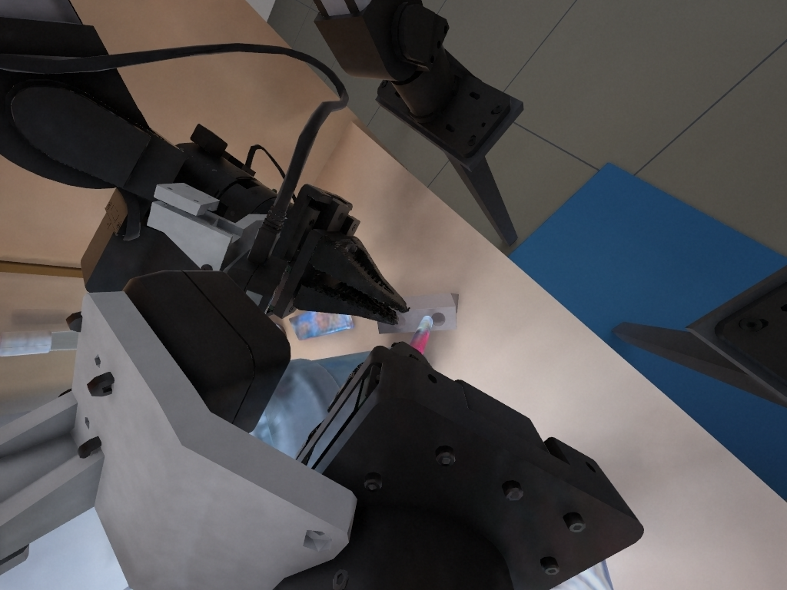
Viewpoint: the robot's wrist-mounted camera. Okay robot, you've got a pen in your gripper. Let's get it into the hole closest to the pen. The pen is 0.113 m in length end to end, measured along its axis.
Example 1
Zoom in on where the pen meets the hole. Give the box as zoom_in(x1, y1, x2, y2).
zoom_in(380, 260, 480, 360)
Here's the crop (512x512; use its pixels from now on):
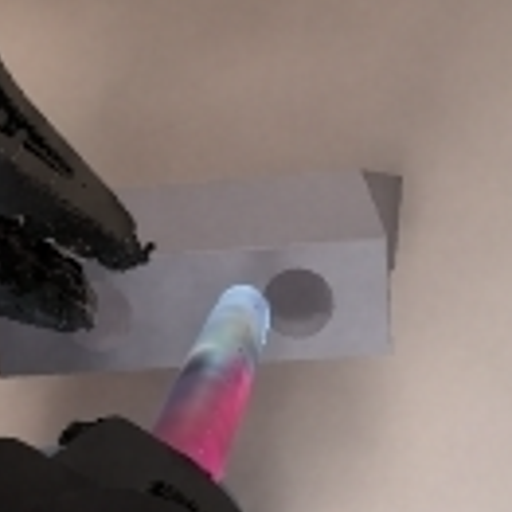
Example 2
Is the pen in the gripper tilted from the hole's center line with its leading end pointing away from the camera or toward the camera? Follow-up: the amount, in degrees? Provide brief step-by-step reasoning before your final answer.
Leading end at (250, 296)
50 mm back along its center line: (210, 392)
If it were straight, that would be at (262, 426)
The difference has a component of 36.4 px toward the camera
At about 5.66 px/mm, that's 36.4 / 5.66 = 6.4 mm
Its tail end leans asin(6.4 / 50) = 7° that way, so its leading end points away from the camera
Answer: away, 7°
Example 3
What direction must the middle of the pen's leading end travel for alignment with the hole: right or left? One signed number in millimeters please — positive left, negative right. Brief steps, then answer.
Leading end at (250, 296), hole at (297, 303)
Gap along the axis ≈ 4.9 mm
Pushed straight in, it lands at (249, 285)
Its miss has a component of 45.4 px left
Scale that way ≈ 5.07 px/mm
Offset = 45.4 / 5.07 = 9.0 mm
Answer: -9.0
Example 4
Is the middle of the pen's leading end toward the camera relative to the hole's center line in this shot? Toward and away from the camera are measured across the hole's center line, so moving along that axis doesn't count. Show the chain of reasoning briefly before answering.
Leading end at (250, 296), hole at (297, 303)
Gap along the axis ≈ 4.9 mm
Pushed straight in, it lands at (249, 285)
Its miss has a component of 23.2 px toward the camera
Scale that way ≈ 4.6 px/mm
Offset = 23.2 / 4.6 = 5.0 mm
Answer: yes
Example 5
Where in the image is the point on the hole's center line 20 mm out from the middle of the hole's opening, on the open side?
(305, 348)
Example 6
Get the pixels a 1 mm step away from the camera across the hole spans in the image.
4.6
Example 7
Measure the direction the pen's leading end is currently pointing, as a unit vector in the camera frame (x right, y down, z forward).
[0.26, -0.21, 0.94]
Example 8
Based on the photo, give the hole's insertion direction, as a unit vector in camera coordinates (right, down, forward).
[0.10, -0.32, 0.94]
